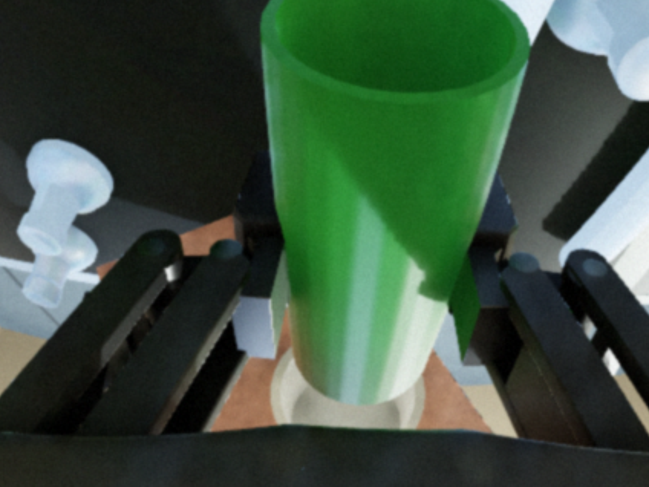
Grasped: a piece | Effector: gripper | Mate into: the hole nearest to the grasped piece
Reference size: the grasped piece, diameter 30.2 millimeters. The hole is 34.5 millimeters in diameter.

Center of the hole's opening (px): (347, 392)
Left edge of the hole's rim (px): (280, 384)
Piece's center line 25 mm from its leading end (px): (368, 283)
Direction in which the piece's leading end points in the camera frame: [-0.02, 0.77, 0.64]
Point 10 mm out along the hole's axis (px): (348, 380)
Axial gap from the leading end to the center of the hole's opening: 24.5 mm
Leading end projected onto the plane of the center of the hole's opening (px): (357, 374)
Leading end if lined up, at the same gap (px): (350, 361)
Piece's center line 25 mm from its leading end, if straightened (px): (366, 291)

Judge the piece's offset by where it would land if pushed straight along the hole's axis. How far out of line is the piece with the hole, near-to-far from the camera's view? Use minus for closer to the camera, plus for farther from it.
+5.0 mm

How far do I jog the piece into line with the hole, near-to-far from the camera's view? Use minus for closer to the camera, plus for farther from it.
-5.0 mm

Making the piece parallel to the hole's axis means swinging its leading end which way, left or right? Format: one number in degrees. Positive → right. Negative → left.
1

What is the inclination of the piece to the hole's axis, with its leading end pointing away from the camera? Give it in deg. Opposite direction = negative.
-4

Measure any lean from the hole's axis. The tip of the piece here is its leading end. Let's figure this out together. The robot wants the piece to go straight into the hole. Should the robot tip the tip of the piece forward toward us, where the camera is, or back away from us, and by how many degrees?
Back away from us, 4 degrees.

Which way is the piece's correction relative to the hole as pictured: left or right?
Left
